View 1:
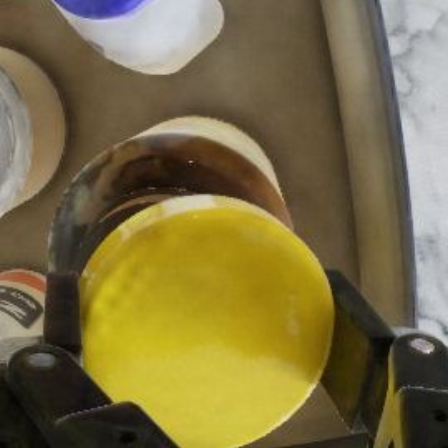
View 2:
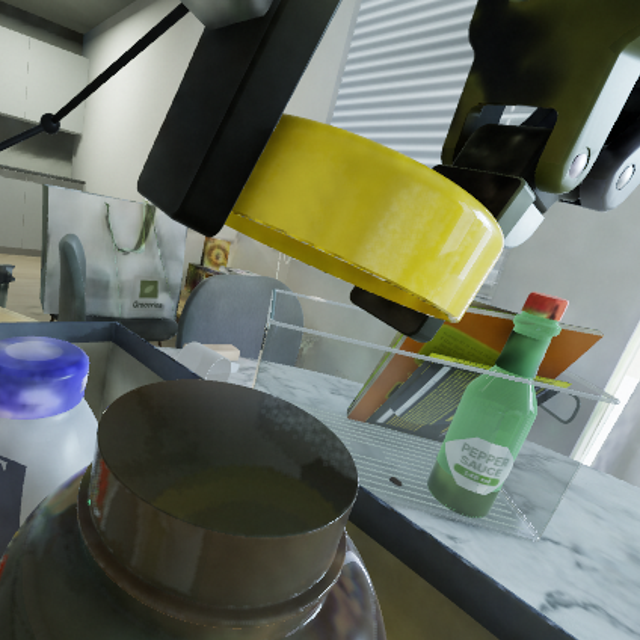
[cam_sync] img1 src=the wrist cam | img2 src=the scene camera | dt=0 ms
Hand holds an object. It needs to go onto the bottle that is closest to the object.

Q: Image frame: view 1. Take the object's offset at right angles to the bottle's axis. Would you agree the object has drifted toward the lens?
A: Yes

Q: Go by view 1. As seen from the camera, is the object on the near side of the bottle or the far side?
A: near

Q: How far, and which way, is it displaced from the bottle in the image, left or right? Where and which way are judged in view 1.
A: 11.2 mm right

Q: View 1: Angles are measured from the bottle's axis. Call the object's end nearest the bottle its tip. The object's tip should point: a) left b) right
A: b

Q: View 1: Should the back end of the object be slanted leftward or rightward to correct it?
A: It should be slanted leftward.
